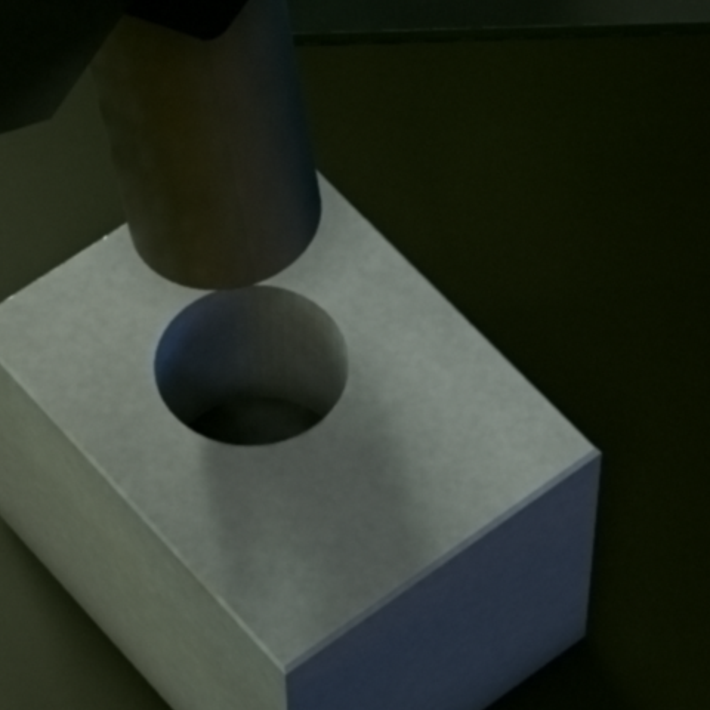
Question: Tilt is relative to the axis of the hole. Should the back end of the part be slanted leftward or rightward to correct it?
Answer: It should be slanted rightward.
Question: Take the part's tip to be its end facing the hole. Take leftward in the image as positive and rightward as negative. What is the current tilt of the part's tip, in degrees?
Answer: -5°
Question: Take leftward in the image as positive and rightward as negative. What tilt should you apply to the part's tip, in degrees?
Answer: 5°
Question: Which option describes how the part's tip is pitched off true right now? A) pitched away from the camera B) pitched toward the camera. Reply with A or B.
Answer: B
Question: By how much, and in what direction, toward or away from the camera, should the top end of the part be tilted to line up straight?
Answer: 4° toward the camera
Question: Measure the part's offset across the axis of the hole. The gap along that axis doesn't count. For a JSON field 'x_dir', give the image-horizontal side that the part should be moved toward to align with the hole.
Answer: right
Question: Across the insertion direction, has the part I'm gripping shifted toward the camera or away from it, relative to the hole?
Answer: It has shifted away from the camera.
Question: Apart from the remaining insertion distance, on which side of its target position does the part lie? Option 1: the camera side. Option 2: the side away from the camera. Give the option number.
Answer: 2
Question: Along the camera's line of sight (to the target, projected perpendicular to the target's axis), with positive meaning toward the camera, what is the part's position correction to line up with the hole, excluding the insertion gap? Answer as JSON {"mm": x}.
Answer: {"mm": 2.0}
